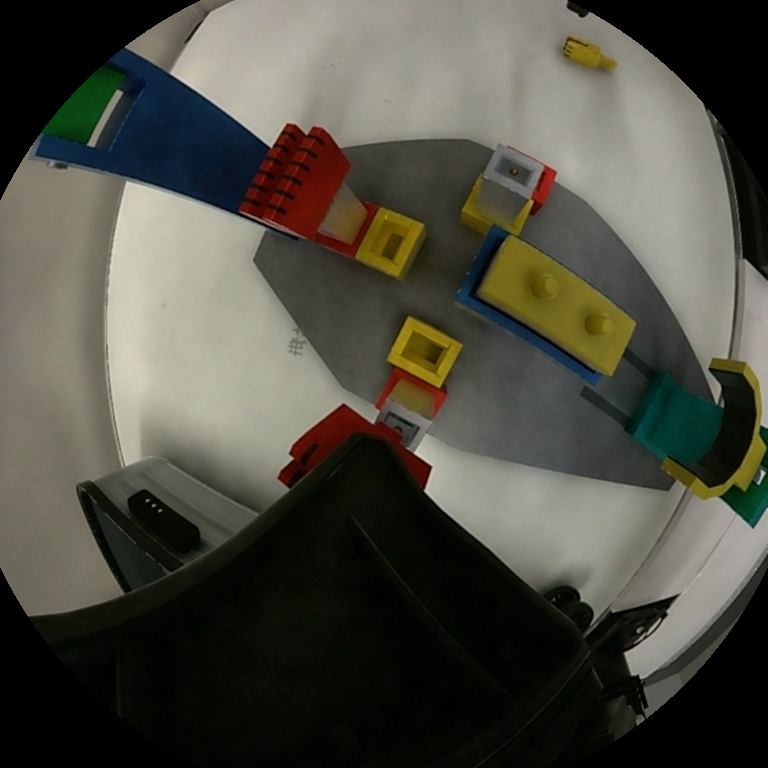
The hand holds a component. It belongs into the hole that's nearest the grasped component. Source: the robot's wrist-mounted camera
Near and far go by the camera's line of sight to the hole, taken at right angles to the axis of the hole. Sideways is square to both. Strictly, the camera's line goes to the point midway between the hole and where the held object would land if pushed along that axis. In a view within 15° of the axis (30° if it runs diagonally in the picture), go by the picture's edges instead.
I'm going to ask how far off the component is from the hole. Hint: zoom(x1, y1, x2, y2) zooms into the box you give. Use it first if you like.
zoom(330, 390, 430, 490)
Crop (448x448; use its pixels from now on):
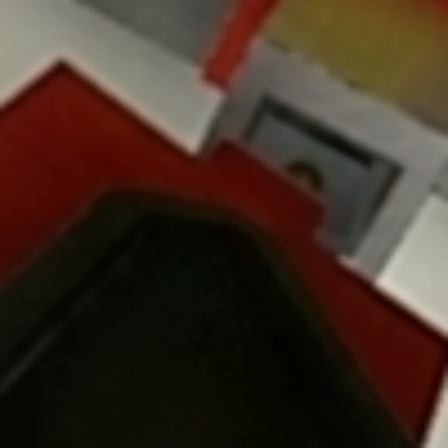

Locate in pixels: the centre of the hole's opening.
(308, 177)

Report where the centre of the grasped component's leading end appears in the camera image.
(270, 182)

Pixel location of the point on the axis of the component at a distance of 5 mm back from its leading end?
(254, 205)

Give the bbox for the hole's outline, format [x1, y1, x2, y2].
[220, 98, 399, 254]

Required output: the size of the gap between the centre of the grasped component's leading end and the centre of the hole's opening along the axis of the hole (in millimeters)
1.3

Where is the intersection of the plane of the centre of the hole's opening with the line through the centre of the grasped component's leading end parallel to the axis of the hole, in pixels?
(272, 177)

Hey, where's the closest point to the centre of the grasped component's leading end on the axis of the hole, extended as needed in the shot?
(306, 182)

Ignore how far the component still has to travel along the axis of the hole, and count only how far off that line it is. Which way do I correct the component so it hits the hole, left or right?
right

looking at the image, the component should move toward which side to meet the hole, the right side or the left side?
the right side

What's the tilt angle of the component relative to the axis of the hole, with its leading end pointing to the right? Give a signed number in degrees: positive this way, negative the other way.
+5

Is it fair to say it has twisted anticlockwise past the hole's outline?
No

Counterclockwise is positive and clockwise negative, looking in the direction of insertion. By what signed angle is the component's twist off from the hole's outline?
-6°

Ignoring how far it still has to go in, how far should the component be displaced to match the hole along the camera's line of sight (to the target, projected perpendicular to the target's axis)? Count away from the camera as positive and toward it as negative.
-1.6 mm

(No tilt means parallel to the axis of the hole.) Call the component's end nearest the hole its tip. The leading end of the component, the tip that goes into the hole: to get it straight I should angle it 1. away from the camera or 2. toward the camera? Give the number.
1

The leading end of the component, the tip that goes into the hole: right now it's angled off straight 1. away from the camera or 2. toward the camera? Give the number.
2

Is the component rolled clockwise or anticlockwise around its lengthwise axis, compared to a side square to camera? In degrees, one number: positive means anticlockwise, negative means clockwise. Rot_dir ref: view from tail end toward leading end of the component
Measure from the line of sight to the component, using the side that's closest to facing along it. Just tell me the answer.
-1
